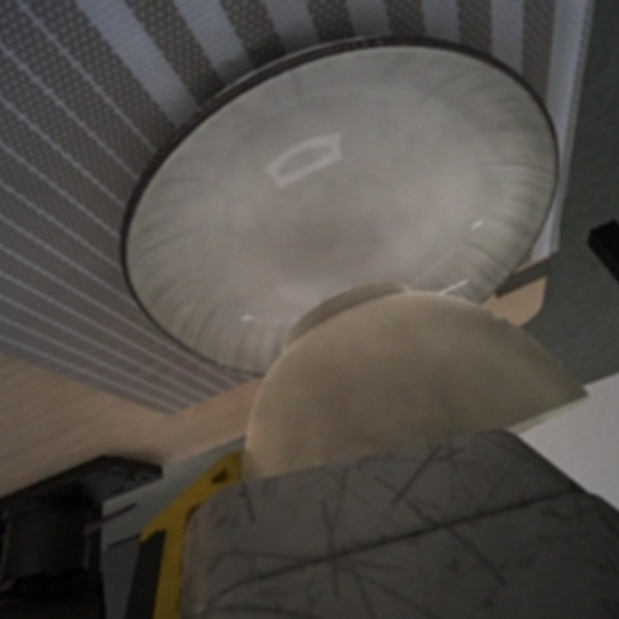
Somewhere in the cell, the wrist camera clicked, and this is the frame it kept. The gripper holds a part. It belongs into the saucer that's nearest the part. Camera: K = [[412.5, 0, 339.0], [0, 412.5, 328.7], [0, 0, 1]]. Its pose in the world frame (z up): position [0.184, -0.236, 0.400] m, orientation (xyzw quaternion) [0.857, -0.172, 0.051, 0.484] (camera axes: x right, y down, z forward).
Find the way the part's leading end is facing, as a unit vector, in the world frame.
[-0.12, 0.15, -0.98]

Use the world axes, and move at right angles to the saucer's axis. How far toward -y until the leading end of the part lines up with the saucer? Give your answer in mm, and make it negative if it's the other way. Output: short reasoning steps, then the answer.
Move to the right ≈ 9.5 mm, along [1.00, -0.03, 0.00]
Move further from the camera ≈ -1.2 mm, along [-0.03, -1.00, 0.00]
y: 9.5 × -0.03 + -1.2 × -1.0 = 0.9 mm
=> -0.9

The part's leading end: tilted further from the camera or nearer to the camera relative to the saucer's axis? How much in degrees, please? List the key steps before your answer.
If it were straight, the part would be seen about 58° from end-on
It's seen about 66° from end-on
Its tail end leans 66 - 58 = 8° further from the camera, so its leading end points nearer to the camera
=> 8 deg nearer

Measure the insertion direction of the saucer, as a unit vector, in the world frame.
[0.00, 0.00, -1.00]

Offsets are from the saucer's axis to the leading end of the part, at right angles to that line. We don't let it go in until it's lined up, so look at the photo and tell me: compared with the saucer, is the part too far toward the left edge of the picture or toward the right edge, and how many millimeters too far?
Toward the left edge, 9.5 mm

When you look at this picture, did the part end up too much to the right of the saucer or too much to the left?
left

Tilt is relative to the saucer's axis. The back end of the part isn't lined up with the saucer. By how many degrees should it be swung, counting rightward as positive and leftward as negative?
-7°

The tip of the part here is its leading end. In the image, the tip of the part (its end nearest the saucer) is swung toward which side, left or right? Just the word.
left

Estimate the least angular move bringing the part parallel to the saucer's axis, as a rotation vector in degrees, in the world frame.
[-9, -7, 0]

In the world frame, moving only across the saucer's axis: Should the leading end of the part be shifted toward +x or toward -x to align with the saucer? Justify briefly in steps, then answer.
Move to the right ≈ 9.5 mm, along [1.00, -0.03, 0.00]
Move further from the camera ≈ -1.2 mm, along [-0.03, -1.00, 0.00]
x: 9.5 × 1.0 + -1.2 × -0.03 = 9.5 mm
=> +x

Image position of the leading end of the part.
(347, 322)

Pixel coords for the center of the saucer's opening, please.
(353, 271)

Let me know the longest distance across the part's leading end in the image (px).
137

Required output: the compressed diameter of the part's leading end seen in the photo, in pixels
57

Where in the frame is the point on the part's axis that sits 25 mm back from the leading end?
(373, 374)

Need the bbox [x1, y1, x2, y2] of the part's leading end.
[283, 278, 409, 357]

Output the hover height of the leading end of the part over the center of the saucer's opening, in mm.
23.3

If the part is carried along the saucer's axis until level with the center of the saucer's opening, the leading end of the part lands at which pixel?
(333, 279)

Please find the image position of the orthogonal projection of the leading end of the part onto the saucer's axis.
(368, 312)
